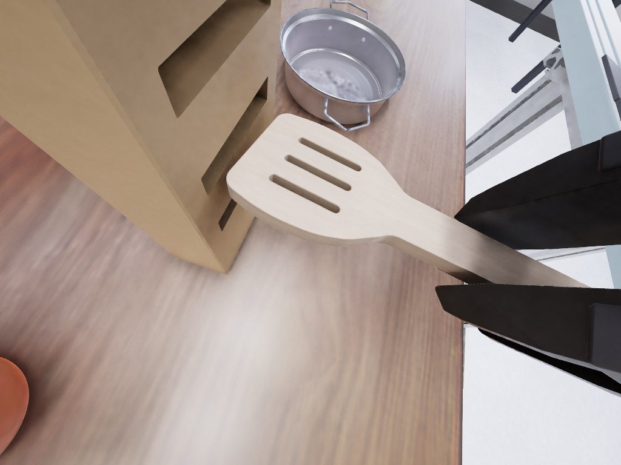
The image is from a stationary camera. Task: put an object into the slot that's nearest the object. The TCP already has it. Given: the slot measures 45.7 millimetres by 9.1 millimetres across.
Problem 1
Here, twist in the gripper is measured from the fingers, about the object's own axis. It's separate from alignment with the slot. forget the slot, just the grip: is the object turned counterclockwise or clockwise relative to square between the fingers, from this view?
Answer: clockwise

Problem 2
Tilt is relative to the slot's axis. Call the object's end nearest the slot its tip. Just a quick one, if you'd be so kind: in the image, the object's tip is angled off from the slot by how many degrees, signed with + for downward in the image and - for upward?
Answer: -4°

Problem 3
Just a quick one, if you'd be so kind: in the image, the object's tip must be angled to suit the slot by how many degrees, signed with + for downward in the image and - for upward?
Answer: +4°

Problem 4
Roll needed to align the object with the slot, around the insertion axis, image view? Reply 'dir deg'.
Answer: ccw 3

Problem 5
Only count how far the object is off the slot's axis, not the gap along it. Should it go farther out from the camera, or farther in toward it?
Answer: Farther in toward the camera, 6.0 mm.

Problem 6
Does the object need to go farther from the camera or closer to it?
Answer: Closer to the camera, by 6.0 mm.

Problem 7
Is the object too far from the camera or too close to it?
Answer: Too far from the camera, by 6.0 mm.

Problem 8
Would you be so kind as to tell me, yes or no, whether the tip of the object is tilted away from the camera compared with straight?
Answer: Yes

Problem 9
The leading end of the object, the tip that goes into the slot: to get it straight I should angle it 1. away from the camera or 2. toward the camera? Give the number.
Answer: 2

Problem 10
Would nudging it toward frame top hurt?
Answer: No

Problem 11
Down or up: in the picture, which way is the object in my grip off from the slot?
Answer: down
